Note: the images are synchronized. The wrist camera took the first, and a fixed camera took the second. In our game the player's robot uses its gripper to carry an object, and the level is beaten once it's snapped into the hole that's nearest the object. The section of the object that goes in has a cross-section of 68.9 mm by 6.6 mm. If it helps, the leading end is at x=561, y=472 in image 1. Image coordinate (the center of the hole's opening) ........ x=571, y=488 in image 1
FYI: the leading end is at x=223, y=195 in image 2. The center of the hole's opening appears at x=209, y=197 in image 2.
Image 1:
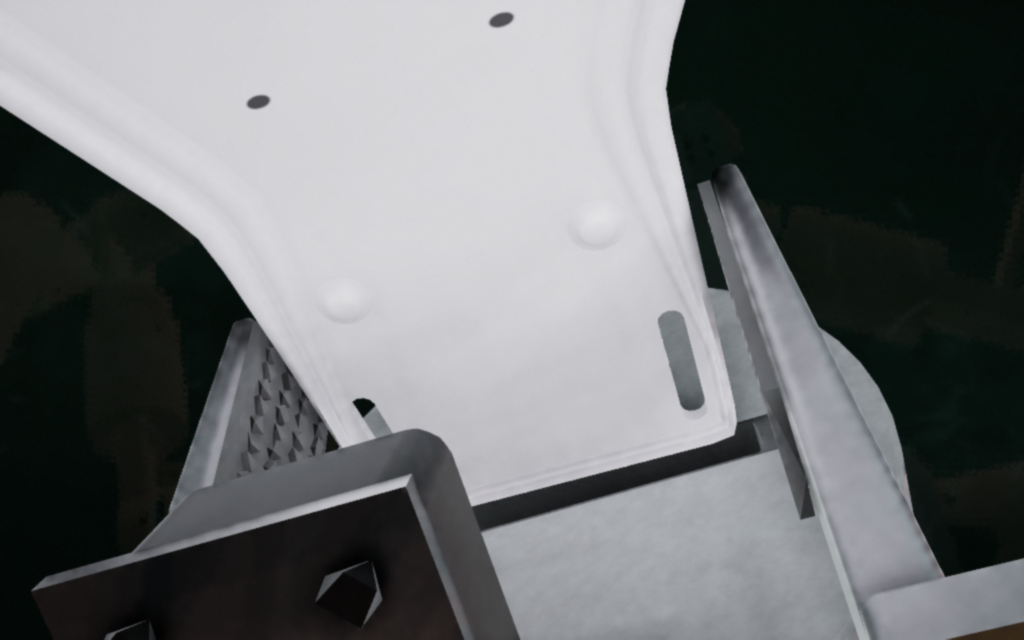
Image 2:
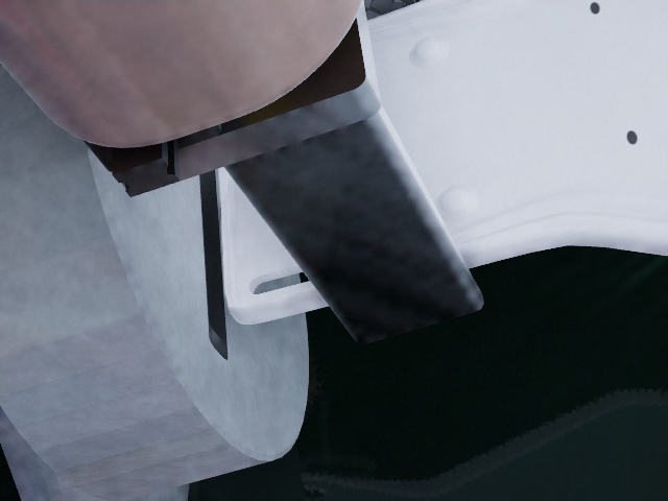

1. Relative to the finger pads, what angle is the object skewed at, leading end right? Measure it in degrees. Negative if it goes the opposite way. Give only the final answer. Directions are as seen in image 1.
-1

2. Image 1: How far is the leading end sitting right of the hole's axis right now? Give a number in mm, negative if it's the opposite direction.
-0.5

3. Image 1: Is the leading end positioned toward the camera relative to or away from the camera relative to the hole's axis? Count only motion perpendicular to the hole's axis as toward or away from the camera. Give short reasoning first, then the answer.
Image 1: leading end at x=561, y=472, hole at x=571, y=488
Image 2: leading end at x=223, y=195, hole at x=209, y=197
Let g be the gap along the axis, d the offset away from image 1's camera, and s the offset to the right in image 1
s ≈ -0.5 mm
In image 1 it looks 3.4 mm out along the axis: 0.7 g + 0.71 d = 3.4
In image 2 it looks 3.1 mm out along the axis: 0.95 g + 0.27 d - 0.14 s = 3.1
Solving: g = 2.5 mm, d = 2.3 mm
Answer: away

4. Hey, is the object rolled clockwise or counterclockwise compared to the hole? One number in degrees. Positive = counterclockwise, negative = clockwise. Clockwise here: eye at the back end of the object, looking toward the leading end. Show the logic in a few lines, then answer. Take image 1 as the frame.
Across its leading end, its midline runs from x=398, y=514 to x=733, y=427
Matched to the hole, that would run from x=398, y=518 to x=732, y=424
So it's rolled about 1° clockwise
Answer: -1

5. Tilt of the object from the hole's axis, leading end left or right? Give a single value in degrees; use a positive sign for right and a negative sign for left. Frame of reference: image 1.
0

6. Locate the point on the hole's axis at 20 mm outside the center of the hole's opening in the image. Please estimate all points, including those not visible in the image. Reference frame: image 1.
x=537, y=413

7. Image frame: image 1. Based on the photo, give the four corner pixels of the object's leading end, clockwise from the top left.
x=399, y=501, x=730, y=414, x=737, y=440, x=398, y=528

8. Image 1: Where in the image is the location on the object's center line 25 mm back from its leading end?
x=518, y=375

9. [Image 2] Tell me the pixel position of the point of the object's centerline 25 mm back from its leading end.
x=331, y=161

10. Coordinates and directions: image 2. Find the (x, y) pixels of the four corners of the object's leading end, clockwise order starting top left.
x=211, y=78, x=224, y=96, x=236, y=327, x=222, y=311

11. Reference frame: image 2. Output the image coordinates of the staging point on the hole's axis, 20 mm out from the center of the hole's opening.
x=295, y=169

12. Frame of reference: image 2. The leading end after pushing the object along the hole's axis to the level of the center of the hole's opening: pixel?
x=213, y=199

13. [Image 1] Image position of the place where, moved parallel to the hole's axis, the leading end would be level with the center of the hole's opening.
x=565, y=481
